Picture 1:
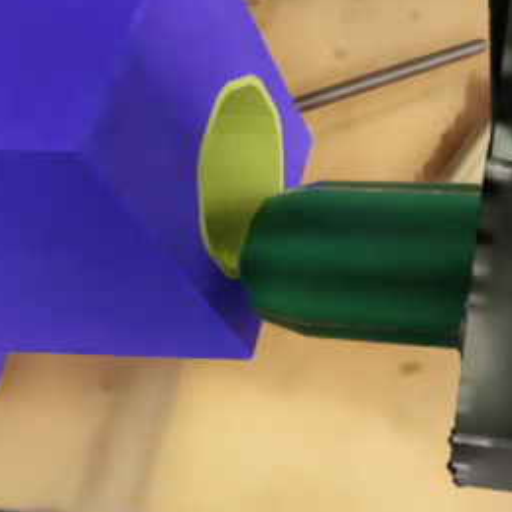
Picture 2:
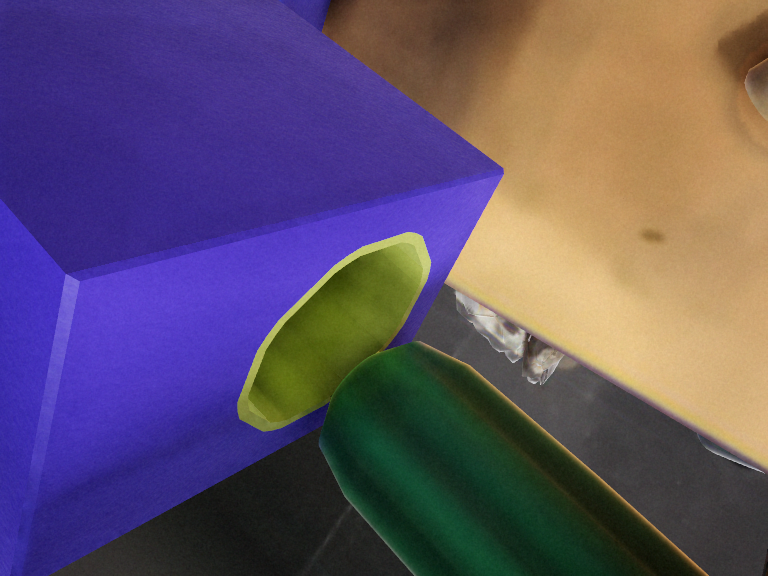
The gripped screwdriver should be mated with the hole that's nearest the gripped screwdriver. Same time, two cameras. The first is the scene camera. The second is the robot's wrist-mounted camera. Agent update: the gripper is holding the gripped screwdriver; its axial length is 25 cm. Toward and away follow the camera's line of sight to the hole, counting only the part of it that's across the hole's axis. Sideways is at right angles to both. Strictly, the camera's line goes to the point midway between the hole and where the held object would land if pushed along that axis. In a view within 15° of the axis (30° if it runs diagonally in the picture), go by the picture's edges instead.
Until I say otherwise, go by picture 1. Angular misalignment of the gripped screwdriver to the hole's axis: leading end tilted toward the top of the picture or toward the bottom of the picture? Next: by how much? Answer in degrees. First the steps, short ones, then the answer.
Leading end at (252, 254)
30 mm back along its center line: (451, 264)
If it were straight, that would be at (451, 259)
The difference has a component of 4.6 px toward the bottom of the picture
At about 6.89 px/mm, that's 4.6 / 6.89 = 0.7 mm
Its back end leans asin(0.7 / 30) = 1° that way, so its leading end points toward the top of the picture
=> 1 degree up
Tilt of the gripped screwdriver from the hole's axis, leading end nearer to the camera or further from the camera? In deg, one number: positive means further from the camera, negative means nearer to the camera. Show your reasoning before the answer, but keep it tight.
Leading end at (252, 254)
30 mm back along its center line: (451, 264)
If it were straight, that would be at (451, 259)
The difference has a component of 0.2 px further from the camera
At about 1.5 px/mm, that's 0.2 / 1.5 = 0.1 mm
Its back end leans asin(0.1 / 30) = 0° that way
=> 0
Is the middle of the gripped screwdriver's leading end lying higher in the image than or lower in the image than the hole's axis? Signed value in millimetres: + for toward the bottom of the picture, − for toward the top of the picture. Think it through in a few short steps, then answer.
Leading end at (252, 254), hole at (244, 175)
Gap along the axis ≈ 1.6 mm
Pushed straight in, it lands at (242, 253)
Its miss has a component of 78.4 px toward the bottom of the picture
Scale that way ≈ 6.77 px/mm
Offset = 78.4 / 6.77 = 11.6 mm
=> 11.6
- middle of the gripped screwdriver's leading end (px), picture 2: (358, 381)
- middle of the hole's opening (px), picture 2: (341, 335)
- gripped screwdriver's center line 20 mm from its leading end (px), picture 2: (469, 491)
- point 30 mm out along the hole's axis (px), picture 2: (534, 521)
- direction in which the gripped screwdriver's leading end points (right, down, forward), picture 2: [-0.69, -0.63, 0.36]
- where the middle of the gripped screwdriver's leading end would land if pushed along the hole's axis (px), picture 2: (349, 373)
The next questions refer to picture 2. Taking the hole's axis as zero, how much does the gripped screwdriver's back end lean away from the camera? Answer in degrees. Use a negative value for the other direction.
1
